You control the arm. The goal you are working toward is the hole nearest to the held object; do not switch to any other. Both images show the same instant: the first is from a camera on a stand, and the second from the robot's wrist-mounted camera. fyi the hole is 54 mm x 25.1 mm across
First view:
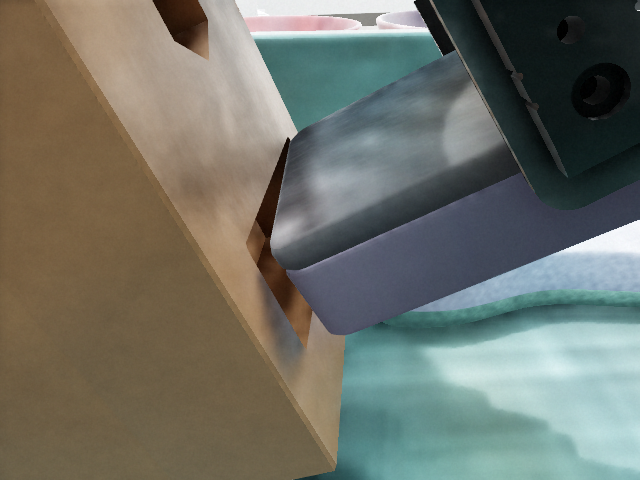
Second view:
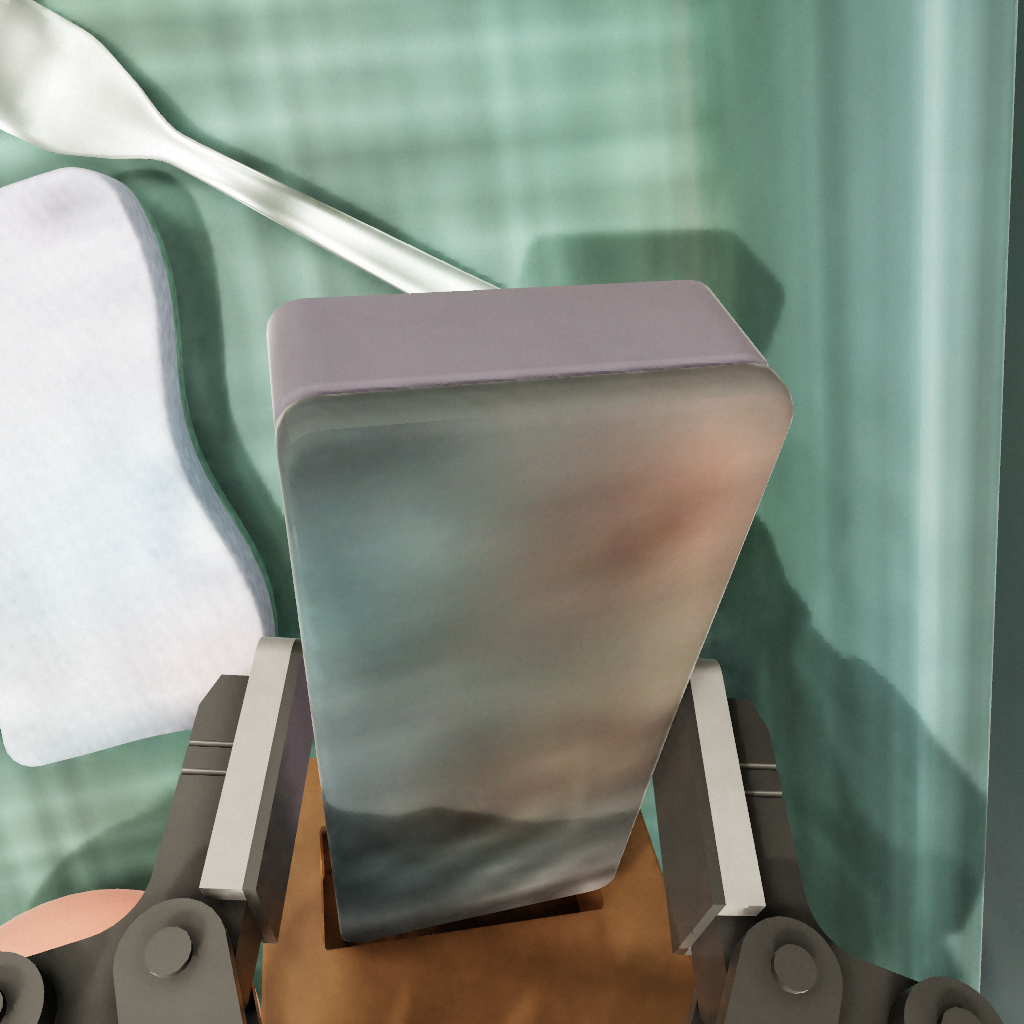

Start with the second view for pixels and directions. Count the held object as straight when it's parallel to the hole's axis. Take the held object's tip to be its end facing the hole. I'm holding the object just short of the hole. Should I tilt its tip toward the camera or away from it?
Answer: Toward the camera.

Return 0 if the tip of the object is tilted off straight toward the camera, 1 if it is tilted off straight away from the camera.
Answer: 1

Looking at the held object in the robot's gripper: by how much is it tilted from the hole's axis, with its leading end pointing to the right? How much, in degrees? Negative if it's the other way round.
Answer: +0.2

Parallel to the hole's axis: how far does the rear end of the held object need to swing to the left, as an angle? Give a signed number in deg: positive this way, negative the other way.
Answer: -0.2

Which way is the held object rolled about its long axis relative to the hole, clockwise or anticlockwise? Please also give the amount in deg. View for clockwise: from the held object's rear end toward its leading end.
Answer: anticlockwise, 3.4 deg

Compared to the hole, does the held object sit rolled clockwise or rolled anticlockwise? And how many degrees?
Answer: anticlockwise, 3.4 deg
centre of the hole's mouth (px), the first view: (295, 227)
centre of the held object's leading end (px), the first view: (305, 225)
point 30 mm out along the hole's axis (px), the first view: (425, 181)
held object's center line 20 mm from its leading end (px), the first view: (388, 187)
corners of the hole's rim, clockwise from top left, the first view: (288, 135), (327, 216), (306, 350), (244, 245)
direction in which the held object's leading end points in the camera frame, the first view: [-0.87, 0.39, 0.29]
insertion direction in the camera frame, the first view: [-0.91, 0.31, 0.28]
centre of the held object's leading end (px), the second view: (469, 859)
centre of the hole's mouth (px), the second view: (459, 866)
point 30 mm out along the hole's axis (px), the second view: (469, 777)
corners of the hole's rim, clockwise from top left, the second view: (319, 826), (574, 796), (606, 908), (322, 950)
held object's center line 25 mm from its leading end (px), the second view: (476, 797)
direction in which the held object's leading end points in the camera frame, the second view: [-0.09, 0.72, 0.69]
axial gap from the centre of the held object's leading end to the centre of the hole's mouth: 3 mm
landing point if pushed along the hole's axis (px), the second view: (468, 867)
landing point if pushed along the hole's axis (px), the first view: (294, 229)

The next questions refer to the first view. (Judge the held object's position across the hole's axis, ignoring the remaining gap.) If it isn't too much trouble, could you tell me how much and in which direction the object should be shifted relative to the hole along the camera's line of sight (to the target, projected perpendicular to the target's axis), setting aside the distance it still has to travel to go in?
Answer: 2 mm away from the camera

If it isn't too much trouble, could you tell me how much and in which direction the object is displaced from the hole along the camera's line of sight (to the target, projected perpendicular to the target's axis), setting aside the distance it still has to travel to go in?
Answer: 2 mm toward the camera
